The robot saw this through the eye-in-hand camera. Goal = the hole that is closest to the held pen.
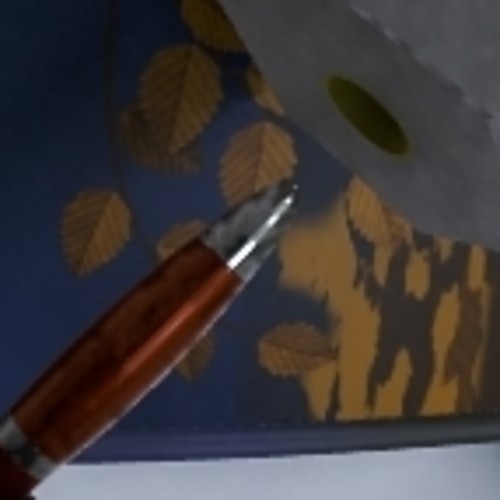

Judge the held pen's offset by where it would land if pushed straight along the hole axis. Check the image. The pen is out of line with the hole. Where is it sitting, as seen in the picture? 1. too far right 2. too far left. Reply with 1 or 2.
2
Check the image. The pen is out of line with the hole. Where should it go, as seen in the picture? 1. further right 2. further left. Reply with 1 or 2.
1
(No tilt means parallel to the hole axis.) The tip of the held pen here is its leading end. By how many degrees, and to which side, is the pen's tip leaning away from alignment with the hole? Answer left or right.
2.0 degrees, right
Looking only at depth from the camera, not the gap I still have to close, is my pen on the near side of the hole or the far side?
It's on the far side.
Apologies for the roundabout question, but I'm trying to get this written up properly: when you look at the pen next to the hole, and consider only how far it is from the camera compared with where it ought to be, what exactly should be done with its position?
Move it closer to the camera
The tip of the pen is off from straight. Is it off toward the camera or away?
toward
